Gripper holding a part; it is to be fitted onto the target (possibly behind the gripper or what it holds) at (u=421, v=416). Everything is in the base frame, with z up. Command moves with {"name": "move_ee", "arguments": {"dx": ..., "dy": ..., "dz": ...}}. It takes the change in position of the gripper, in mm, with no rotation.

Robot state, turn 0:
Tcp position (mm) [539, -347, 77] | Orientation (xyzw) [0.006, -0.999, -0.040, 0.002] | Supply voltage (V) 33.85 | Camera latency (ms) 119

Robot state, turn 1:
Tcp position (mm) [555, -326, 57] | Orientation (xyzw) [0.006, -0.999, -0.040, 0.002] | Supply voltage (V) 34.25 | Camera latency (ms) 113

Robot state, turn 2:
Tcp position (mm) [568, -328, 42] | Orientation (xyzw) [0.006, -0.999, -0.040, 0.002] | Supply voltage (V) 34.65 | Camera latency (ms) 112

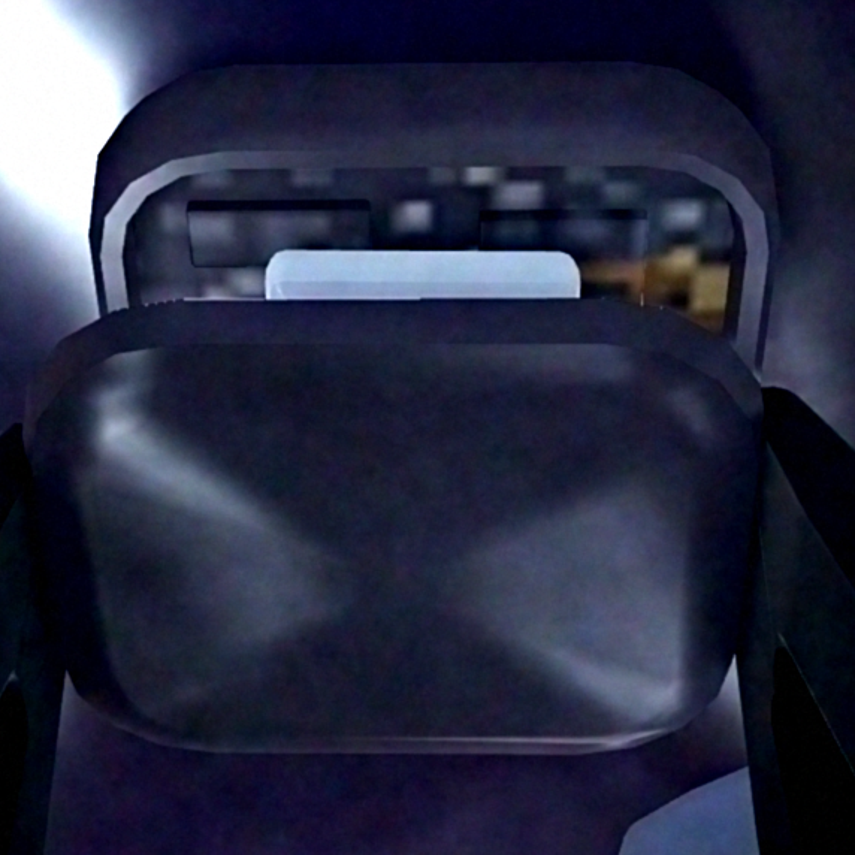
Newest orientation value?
[0.006, -0.999, -0.040, 0.002]
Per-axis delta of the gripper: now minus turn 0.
[29, 19, -35]
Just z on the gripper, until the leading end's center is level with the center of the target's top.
{"name": "move_ee", "arguments": {"dx": 0, "dy": 0, "dz": -11}}
